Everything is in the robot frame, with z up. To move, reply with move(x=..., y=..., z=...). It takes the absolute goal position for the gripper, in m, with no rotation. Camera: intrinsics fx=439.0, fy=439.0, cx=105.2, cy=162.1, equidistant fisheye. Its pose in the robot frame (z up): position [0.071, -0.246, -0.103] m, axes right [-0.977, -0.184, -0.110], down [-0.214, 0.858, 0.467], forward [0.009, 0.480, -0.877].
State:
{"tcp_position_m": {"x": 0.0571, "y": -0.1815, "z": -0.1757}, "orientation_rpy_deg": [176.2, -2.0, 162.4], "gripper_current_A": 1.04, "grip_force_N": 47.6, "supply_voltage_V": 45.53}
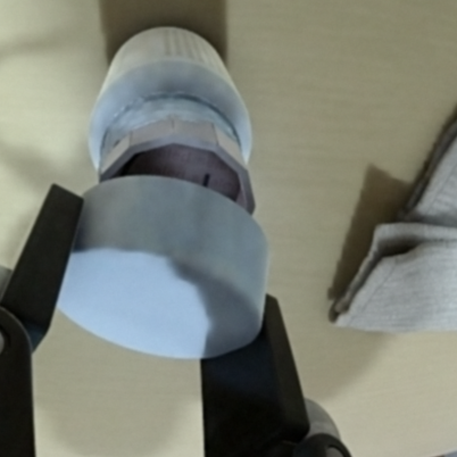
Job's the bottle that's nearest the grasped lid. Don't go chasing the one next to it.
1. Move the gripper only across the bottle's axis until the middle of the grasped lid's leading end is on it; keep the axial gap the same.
move(x=0.0557, y=-0.1842, z=-0.1757)
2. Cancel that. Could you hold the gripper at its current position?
move(x=0.0571, y=-0.1815, z=-0.1757)
